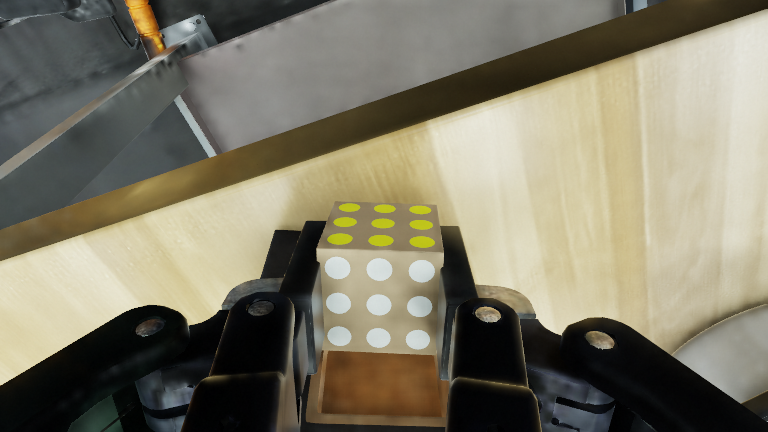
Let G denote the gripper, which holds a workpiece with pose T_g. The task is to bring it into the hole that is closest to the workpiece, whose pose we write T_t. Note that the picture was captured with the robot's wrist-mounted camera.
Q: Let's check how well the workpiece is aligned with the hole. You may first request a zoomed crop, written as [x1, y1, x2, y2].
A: [220, 72, 580, 432]
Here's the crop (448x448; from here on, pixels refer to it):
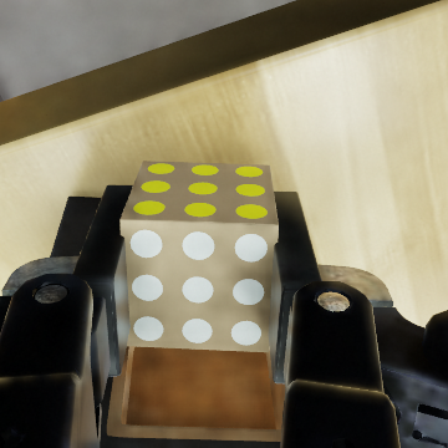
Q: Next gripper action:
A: Tilt the workpiece's rear end 4° right and 10° closer to the camera, pivoting on its leading end. Roll it 4° counterclockwise, as seen from its rear end. Move the workpiece 2.5 mm right and 8.3 mm closer to the camera. Then guide it straight in.
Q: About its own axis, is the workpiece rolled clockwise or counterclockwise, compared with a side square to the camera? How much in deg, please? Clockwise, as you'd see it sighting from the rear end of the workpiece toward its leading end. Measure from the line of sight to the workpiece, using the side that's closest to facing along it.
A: Clockwise, 2°
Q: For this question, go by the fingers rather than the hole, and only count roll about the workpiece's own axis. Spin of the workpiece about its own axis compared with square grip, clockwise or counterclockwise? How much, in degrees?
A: Clockwise, 1°
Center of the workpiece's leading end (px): (200, 307)
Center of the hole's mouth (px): (206, 356)
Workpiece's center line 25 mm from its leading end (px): (202, 208)
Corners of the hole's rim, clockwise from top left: (134, 296), (275, 301), (295, 430), (120, 424)
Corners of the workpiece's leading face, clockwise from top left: (144, 269), (263, 274), (270, 354), (124, 347)
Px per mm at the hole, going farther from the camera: 3.7
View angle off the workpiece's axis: 54°
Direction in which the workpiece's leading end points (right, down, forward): [-0.02, 0.92, 0.40]
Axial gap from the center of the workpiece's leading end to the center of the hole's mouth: 6.2 mm
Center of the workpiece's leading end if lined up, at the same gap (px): (209, 337)
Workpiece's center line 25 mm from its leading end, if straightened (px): (209, 220)
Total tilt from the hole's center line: 11°
